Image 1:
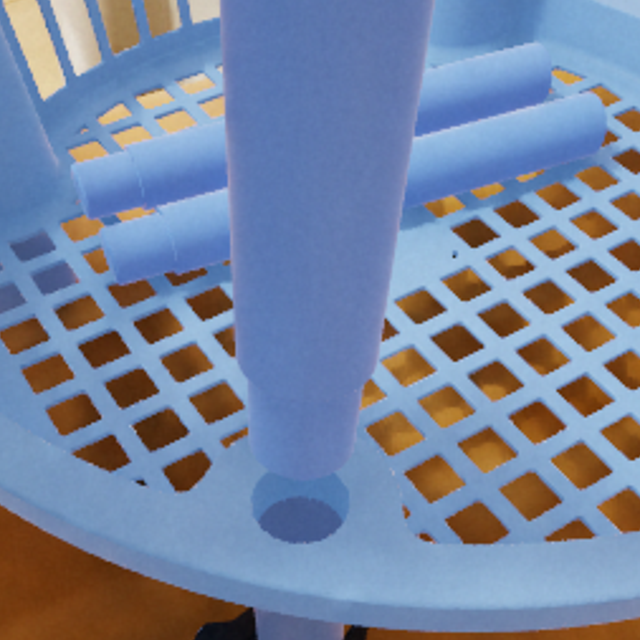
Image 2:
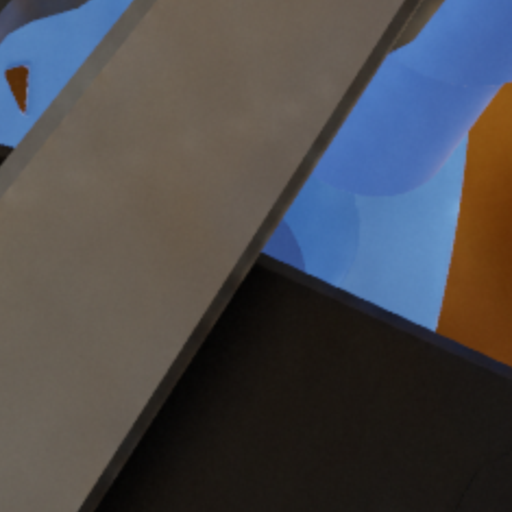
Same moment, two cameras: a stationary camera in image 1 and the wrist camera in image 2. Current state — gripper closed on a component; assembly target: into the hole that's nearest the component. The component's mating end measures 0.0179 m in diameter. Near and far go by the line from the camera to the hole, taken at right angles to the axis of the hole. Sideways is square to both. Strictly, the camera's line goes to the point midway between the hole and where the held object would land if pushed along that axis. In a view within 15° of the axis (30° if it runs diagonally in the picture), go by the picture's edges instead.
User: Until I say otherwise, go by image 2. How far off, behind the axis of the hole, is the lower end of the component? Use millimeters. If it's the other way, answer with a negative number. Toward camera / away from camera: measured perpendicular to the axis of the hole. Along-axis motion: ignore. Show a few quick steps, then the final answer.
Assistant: Image 2: leading end at (354, 107), hole at (265, 210)
Image 1: leading end at (301, 442), hole at (300, 501)
Let g be the gap along the axis, d the offset away from image 2's camera, and s the offset to the right in image 2
s ≈ 0.3 mm
In image 2 it looks 11.1 mm out along the axis: 0.58 g + 0.82 d = 11.1
In image 1 it looks 10.0 mm out along the axis: 0.56 g - 0.44 d - 0.7 s = 10.0
Solving: g = 18.6 mm, d = 0.4 mm
Answer: 0.4
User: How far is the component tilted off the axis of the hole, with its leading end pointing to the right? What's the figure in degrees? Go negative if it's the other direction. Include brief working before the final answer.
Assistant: Leading end at (354, 107)
10 mm back along its center line: (398, 42)
If it were straight, that would be at (404, 47)
The difference has a component of 7.6 px to the left
At about 12.08 px/mm, that's 7.6 / 12.08 = 0.6 mm
Its back end leans asin(0.6 / 10) = 3° that way, so its leading end points to the right
Answer: 3
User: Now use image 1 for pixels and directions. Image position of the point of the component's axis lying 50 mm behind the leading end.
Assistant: (318, 151)
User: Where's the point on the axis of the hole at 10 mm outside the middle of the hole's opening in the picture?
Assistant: (300, 469)
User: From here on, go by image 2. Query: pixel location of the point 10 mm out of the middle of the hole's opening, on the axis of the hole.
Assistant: (309, 156)
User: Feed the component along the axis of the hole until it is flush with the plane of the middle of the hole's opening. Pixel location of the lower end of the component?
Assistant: (271, 209)
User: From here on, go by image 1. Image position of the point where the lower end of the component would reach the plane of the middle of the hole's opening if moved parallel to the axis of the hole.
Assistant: (301, 503)
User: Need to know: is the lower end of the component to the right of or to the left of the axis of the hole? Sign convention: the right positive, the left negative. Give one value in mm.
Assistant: 0.2
